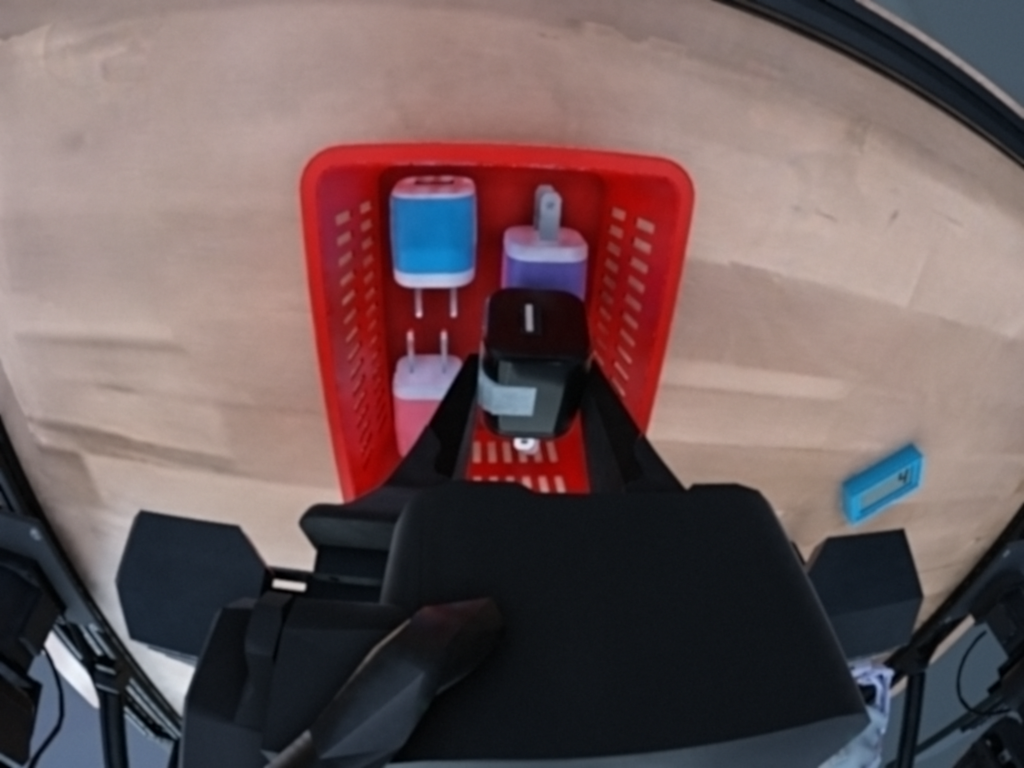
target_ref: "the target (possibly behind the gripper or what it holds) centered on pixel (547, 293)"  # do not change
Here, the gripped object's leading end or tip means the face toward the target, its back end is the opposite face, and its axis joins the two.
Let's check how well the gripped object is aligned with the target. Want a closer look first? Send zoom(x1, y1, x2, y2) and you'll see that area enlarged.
zoom(430, 200, 660, 430)
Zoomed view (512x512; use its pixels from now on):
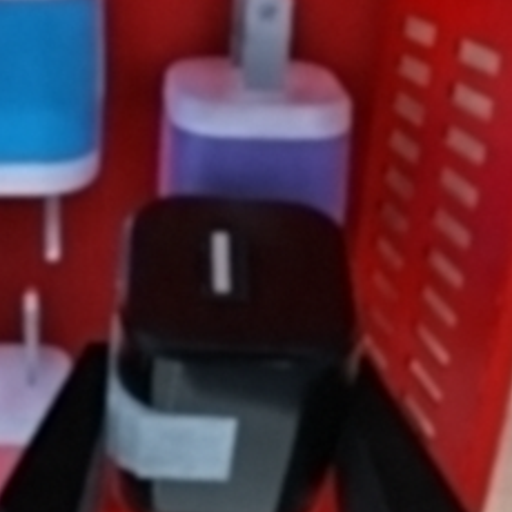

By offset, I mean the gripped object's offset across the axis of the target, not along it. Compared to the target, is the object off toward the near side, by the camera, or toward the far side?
Toward the far side, 7.9 mm.

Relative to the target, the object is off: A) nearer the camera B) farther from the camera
B

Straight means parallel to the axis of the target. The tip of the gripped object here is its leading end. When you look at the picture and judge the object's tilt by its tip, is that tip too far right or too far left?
The tip is too far right.

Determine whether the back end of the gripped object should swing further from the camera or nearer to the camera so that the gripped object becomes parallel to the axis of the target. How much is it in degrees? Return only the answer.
nearer, 14°

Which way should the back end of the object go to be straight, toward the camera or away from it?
Toward the camera, by 14°.
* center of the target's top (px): x=261, y=209
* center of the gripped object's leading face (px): x=225, y=288
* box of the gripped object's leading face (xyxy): [139, 185, 322, 377]
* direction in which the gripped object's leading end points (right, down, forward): [0.00, -0.75, 0.66]
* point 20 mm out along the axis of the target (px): x=281, y=265
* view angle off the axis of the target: 24°
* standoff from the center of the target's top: 6.5 mm
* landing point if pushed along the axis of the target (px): x=220, y=269
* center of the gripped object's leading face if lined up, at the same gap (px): x=267, y=226
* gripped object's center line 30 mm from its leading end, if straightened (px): x=249, y=394
